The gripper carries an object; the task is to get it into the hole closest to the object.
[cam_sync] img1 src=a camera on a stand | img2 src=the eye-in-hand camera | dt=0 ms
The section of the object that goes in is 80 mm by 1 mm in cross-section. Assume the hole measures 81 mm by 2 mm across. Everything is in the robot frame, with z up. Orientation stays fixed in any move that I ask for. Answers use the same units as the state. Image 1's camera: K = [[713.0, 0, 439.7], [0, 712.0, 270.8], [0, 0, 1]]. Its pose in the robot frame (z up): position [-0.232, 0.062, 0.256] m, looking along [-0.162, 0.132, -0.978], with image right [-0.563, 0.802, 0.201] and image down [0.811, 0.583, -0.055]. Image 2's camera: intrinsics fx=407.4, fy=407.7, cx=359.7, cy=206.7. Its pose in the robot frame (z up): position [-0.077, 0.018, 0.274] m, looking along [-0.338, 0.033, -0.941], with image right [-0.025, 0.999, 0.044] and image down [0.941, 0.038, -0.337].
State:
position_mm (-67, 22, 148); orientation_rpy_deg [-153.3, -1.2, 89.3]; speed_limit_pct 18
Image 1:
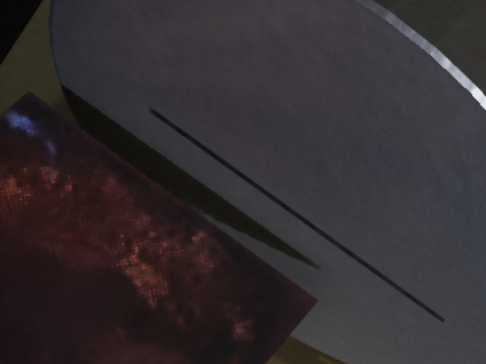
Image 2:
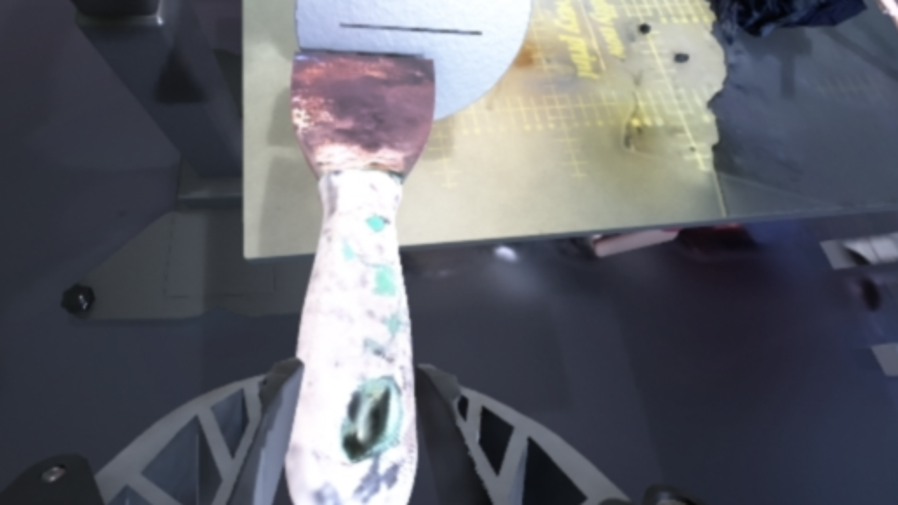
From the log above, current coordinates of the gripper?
(-67, 22, 148)
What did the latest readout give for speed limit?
18%
